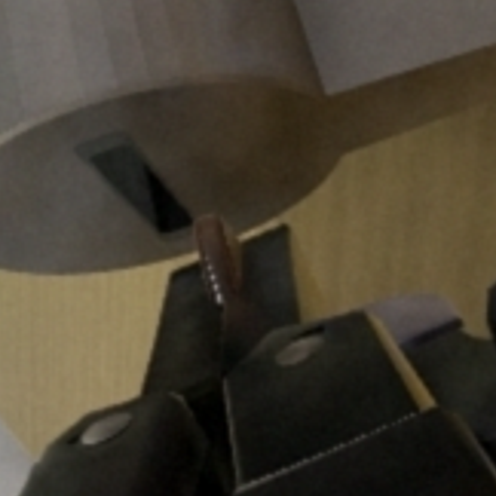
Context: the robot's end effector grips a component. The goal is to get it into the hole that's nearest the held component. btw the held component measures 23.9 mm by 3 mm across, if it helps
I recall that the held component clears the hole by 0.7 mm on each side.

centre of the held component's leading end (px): x=226, y=241
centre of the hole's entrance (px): x=146, y=194
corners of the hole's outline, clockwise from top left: x=86, y=157, x=128, y=142, x=196, y=223, x=161, y=235
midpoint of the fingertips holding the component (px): x=267, y=331
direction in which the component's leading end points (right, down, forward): [-0.28, -0.87, 0.42]
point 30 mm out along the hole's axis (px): x=218, y=470
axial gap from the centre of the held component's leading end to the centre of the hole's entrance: 6.4 mm
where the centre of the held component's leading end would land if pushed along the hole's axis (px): x=211, y=188
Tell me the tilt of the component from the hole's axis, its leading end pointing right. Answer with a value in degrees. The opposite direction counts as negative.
0
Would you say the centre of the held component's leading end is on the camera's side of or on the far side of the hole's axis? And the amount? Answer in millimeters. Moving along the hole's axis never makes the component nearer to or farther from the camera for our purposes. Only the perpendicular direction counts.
2.9 mm to the far side
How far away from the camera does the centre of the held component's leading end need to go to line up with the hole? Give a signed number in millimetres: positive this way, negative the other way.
-2.9
